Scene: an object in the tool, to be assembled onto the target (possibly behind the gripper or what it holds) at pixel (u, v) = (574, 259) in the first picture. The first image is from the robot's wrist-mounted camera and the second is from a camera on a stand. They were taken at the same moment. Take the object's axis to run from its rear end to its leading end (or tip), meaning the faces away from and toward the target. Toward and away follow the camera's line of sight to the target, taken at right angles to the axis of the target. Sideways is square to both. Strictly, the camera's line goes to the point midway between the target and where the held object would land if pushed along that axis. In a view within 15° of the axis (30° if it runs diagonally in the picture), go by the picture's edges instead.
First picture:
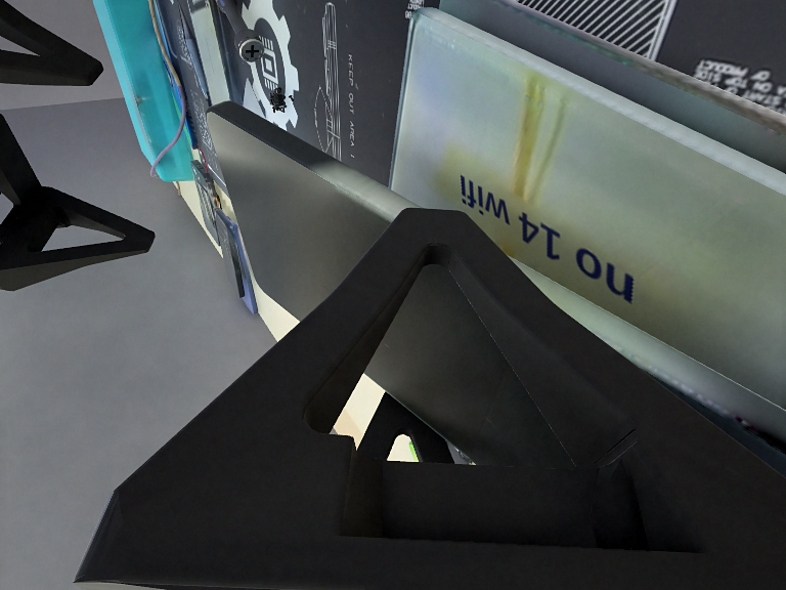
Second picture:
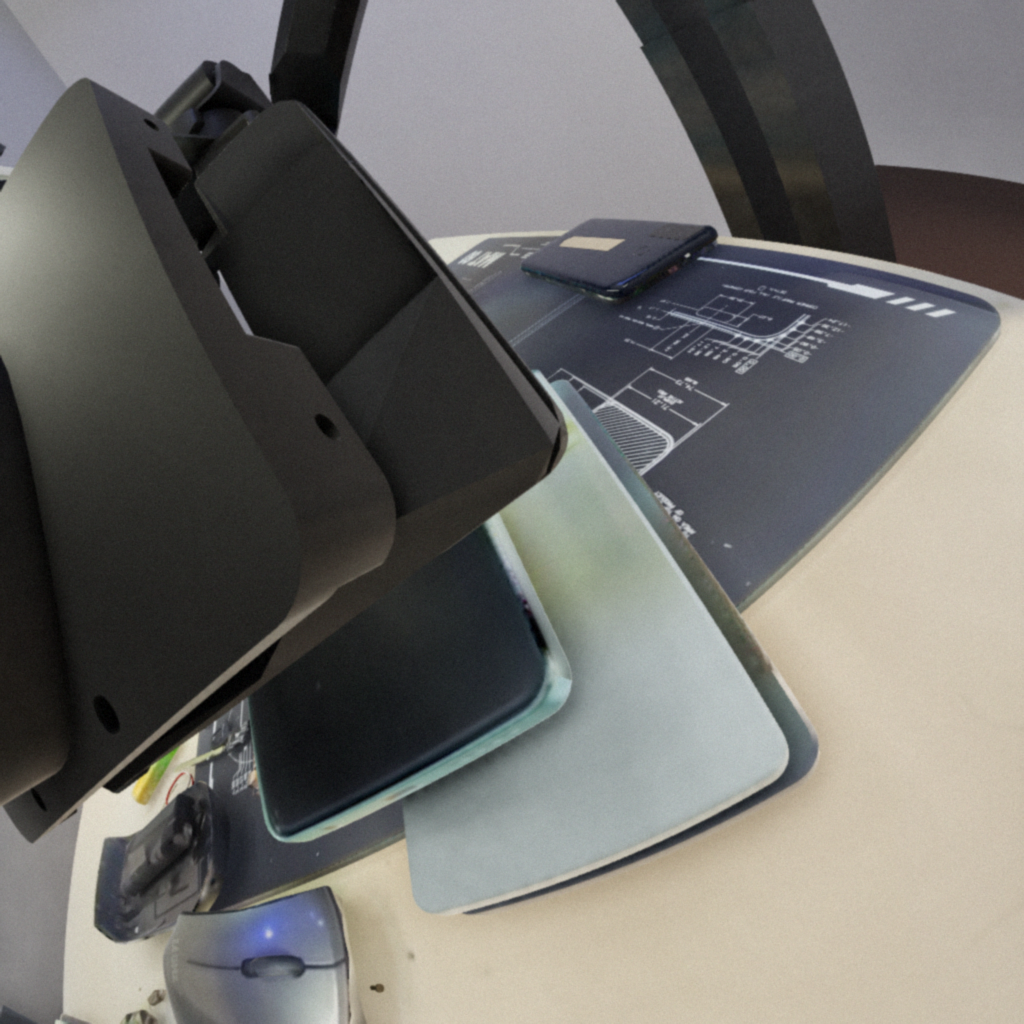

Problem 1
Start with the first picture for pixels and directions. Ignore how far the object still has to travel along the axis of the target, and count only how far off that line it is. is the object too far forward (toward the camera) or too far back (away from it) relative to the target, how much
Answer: too far back, 34 mm
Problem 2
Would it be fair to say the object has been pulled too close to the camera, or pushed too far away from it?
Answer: pushed
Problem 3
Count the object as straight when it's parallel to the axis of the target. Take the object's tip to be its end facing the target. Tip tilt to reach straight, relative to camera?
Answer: 4° toward the camera.
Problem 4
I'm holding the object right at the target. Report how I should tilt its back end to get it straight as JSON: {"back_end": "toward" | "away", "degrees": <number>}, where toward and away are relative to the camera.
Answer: {"back_end": "away", "degrees": 4}
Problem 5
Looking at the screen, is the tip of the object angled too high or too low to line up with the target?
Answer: Too high
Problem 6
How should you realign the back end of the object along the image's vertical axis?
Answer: Tilt it up
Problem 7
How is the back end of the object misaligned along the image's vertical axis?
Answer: Tilted down
